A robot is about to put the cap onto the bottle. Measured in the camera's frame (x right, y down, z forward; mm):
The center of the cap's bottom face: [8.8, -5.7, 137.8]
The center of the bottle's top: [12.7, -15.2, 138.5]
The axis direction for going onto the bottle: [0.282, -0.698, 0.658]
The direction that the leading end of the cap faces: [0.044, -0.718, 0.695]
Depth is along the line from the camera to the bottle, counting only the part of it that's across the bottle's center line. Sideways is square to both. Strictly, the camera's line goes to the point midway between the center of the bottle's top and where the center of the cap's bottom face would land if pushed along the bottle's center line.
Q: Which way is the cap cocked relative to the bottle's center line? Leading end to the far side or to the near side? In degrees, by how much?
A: far side, 3.5°
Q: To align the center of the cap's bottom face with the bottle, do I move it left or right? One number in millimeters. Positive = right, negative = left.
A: 0.4
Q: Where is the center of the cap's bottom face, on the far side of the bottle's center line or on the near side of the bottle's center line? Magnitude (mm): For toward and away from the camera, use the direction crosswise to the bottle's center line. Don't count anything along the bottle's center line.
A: far side, 6.2 mm
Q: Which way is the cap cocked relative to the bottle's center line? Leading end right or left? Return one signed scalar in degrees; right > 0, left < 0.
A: -13.5
